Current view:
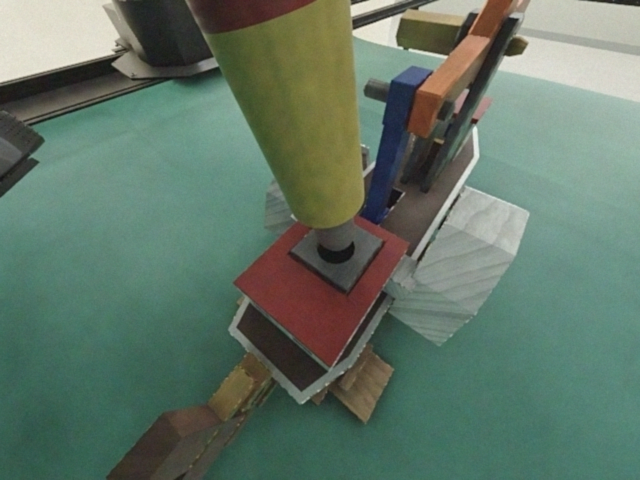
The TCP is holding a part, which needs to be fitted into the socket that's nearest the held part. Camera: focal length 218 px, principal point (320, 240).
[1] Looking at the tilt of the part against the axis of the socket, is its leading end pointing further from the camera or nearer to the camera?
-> Further
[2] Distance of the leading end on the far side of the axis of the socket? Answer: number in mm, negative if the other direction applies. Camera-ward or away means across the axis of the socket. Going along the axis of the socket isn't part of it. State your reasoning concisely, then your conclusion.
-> Leading end at (337, 237), socket at (335, 247)
Gap along the axis ≈ 3.7 mm
Pushed straight in, it lands at (336, 243)
Its miss has a component of 4.0 px further from the camera
Scale that way ≈ 2.17 px/mm
Offset = 4.0 / 2.17 = 1.8 mm
=> 1.8
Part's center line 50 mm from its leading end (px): (297, 92)
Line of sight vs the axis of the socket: 32 degrees
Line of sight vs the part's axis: 35 degrees
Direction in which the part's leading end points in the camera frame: [0.22, 0.54, 0.81]
